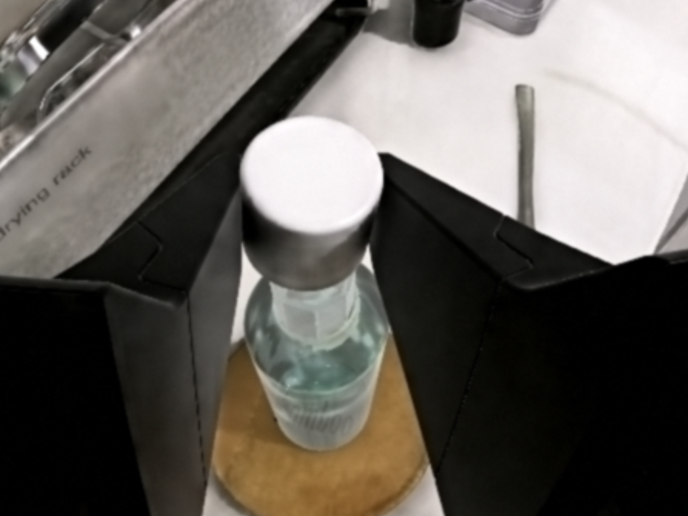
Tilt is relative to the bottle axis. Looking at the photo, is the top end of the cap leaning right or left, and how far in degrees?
Right, 6°
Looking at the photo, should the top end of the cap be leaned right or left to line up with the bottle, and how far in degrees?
Left, 6°
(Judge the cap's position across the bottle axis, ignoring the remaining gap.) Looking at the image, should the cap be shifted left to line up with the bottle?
No
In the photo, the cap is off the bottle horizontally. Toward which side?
The left side
